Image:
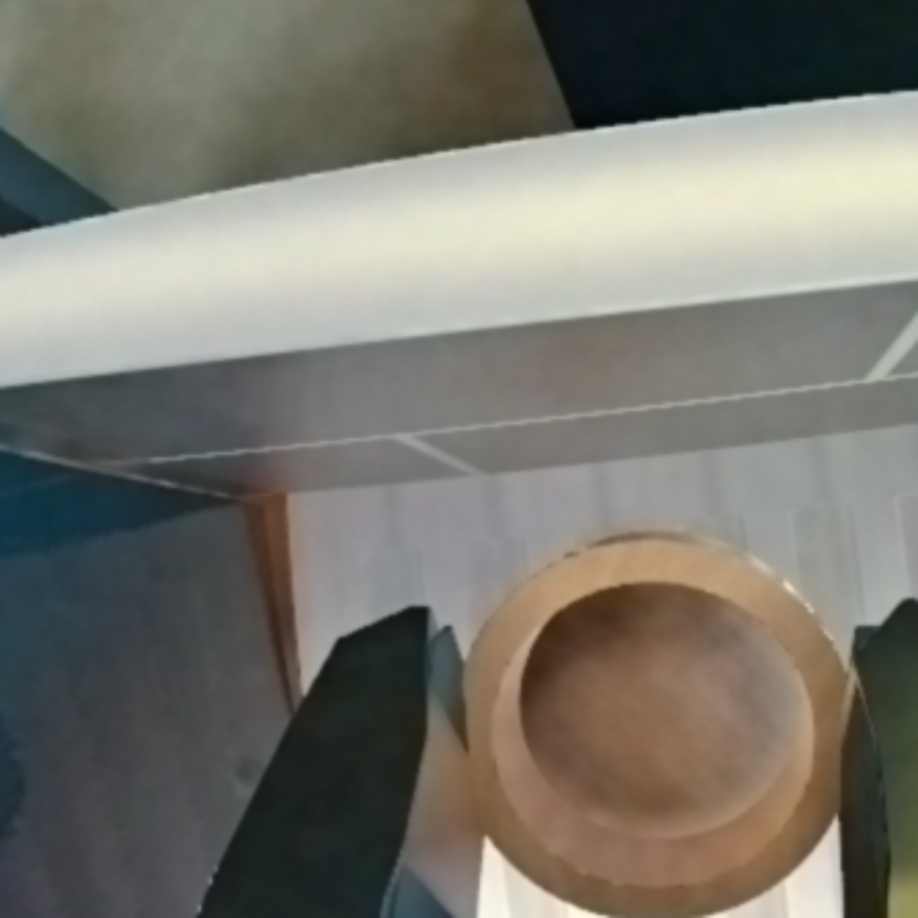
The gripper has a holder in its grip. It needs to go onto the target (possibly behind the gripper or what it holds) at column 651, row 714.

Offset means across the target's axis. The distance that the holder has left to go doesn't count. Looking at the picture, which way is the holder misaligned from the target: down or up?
Up
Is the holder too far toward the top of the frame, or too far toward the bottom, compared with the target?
Too far toward the top
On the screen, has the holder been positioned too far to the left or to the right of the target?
It has been positioned too far to the right.
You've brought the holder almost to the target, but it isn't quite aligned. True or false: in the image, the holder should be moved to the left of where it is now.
True
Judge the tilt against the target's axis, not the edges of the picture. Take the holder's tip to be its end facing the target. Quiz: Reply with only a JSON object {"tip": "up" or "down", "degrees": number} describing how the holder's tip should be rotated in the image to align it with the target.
{"tip": "down", "degrees": 5.7}
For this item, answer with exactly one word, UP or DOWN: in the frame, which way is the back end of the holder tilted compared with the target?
DOWN
